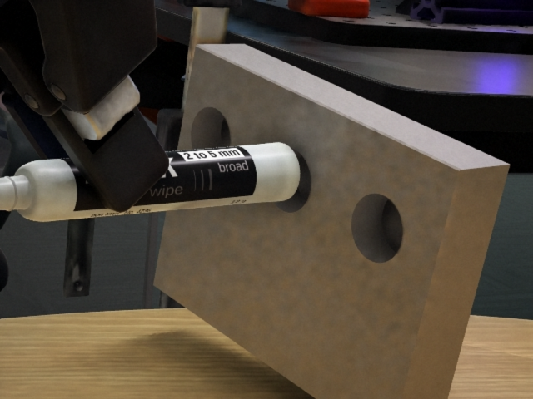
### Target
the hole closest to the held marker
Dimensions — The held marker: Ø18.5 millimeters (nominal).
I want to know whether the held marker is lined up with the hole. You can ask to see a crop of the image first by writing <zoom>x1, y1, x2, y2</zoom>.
<zoom>110, 70, 360, 320</zoom>
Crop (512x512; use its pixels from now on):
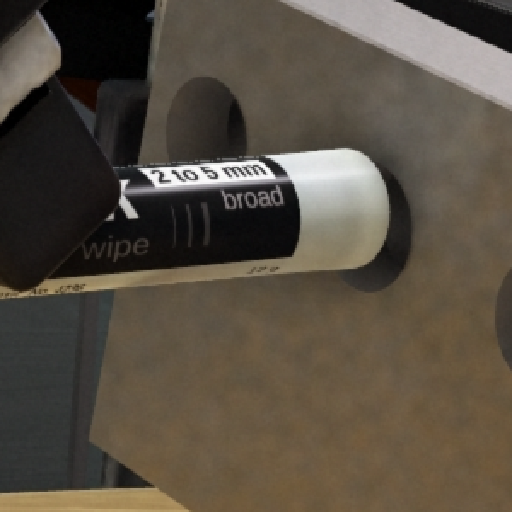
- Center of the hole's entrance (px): x=365, y=225
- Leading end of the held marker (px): x=350, y=208
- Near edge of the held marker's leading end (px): x=391, y=204
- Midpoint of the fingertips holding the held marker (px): x=20, y=223
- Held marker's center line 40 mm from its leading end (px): x=143, y=225
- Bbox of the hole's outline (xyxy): [319, 158, 412, 291]
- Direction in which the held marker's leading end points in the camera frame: [0.75, -0.07, 0.66]
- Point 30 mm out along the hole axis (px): x=215, y=241
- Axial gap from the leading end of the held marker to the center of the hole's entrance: 3.6 mm
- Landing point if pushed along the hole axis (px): x=367, y=206
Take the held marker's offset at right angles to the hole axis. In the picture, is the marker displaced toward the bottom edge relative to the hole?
No
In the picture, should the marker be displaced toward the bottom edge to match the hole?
Yes
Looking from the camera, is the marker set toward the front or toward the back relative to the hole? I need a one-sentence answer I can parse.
It is set toward the front.
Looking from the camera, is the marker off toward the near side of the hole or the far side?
Near side
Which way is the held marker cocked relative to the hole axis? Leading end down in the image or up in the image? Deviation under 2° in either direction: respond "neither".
neither
